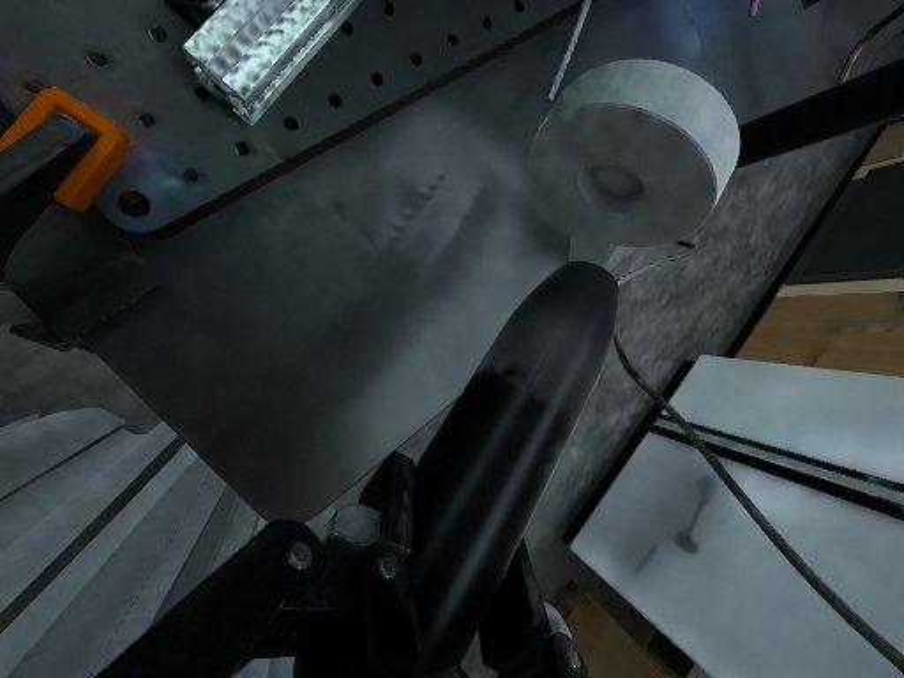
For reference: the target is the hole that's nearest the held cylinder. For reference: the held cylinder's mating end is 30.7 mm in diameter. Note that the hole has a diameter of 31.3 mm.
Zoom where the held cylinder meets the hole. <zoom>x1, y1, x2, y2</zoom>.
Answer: <zoom>384, 0, 904, 520</zoom>
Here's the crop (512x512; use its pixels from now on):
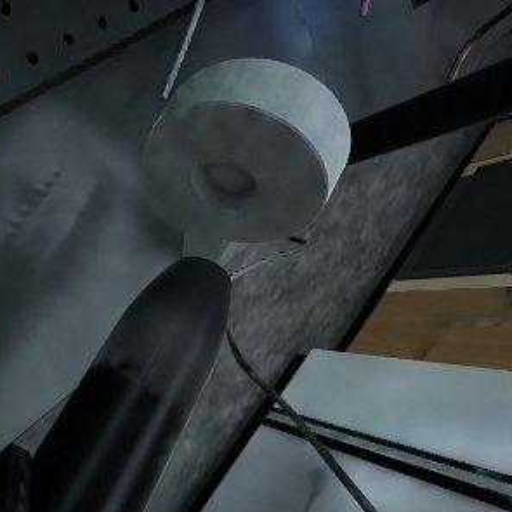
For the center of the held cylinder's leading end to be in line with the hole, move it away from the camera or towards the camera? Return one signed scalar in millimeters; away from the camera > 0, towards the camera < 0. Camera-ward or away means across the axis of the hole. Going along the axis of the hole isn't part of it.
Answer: 11.1
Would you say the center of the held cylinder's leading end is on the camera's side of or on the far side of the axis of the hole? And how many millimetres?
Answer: 11.1 mm to the camera's side
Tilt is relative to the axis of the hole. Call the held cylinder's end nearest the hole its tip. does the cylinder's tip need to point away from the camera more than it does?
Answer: no
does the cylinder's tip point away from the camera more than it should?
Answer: yes
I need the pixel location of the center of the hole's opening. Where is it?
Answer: [222, 185]
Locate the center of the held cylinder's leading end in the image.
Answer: [201, 275]
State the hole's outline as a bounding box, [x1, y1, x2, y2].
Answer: [191, 159, 257, 209]
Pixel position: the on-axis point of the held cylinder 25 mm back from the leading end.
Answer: [175, 322]
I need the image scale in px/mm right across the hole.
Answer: 2.2
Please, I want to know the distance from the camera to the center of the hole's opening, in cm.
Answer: 19.7 cm
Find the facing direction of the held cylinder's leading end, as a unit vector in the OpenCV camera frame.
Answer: [0.53, -0.78, 0.33]
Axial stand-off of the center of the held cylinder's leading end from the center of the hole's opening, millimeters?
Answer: 51.1 mm
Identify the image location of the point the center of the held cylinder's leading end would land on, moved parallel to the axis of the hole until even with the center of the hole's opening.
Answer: [255, 180]
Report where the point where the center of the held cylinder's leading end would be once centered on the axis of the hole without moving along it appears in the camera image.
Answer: [171, 273]
